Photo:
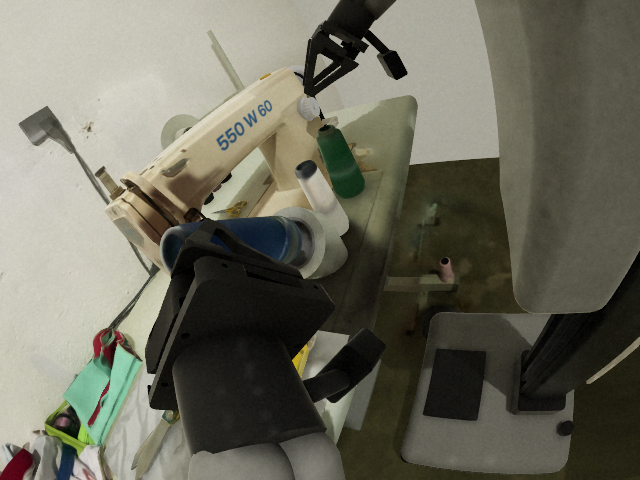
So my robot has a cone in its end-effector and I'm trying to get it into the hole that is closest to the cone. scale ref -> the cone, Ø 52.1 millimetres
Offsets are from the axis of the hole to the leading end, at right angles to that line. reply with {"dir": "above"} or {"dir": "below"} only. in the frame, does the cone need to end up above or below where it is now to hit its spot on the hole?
{"dir": "below"}
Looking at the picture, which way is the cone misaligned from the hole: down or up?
Up
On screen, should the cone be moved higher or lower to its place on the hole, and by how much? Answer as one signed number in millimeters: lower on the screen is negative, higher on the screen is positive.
-3.8 mm
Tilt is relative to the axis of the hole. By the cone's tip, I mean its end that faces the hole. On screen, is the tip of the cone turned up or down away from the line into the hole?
up
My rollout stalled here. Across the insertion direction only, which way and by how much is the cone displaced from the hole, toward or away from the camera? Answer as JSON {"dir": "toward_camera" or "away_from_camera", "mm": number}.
{"dir": "toward_camera", "mm": 6.7}
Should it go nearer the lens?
No
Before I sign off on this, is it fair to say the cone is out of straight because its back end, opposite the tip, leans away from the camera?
No
